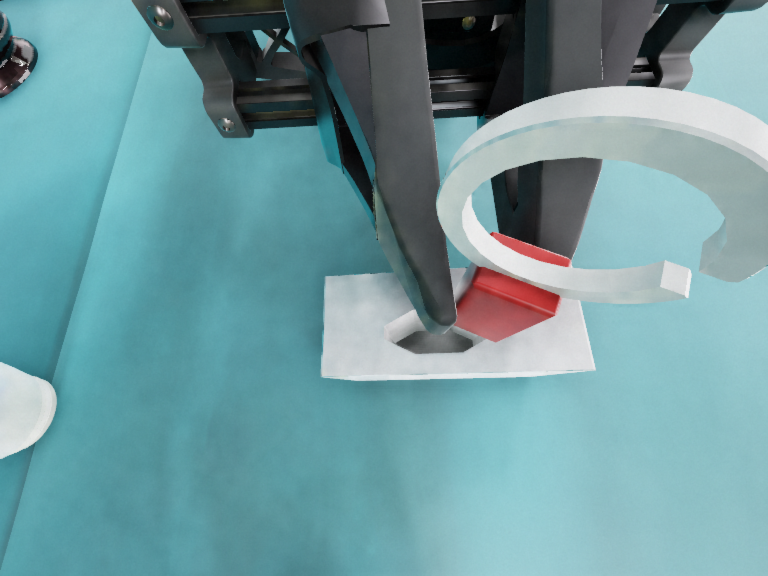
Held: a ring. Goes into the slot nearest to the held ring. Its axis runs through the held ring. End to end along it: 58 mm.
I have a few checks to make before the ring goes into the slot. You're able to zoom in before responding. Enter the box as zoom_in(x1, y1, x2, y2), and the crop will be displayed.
zoom_in(270, 20, 680, 430)
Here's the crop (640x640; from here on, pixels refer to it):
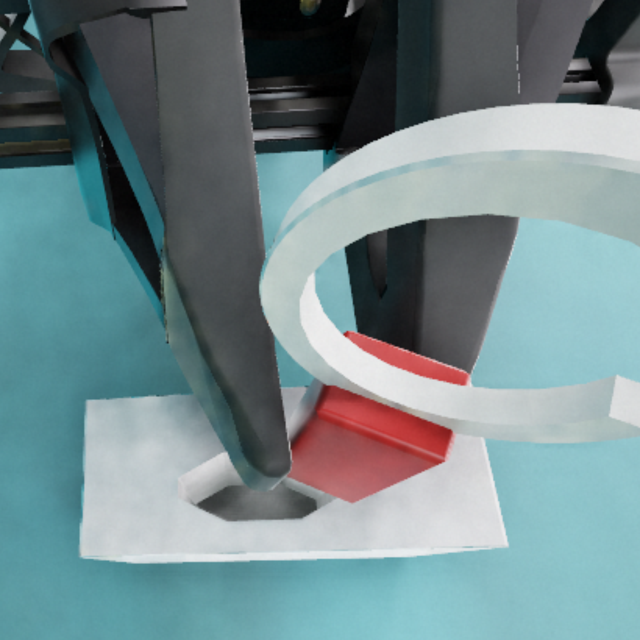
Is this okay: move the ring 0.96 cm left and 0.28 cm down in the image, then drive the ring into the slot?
No. Swing the ring's top 5 degrees left, pivoting on its bottom. Then make that move, and guide it straight in.
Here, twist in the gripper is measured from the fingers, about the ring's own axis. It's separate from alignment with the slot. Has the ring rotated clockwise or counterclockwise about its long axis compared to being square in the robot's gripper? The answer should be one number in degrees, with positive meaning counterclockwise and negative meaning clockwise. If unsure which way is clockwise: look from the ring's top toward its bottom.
-26
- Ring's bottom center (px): [323, 457]
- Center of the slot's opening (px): [261, 484]
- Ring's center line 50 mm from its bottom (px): [543, 256]
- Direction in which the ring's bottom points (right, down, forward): [0.03, 0.31, 0.95]
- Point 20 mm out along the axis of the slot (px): [267, 458]
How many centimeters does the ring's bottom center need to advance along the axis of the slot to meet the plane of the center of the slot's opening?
Unclear when looking along the axis: roughly 0.20 to 1.30 cm. A look from the side would help.
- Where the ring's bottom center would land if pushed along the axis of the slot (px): [316, 467]
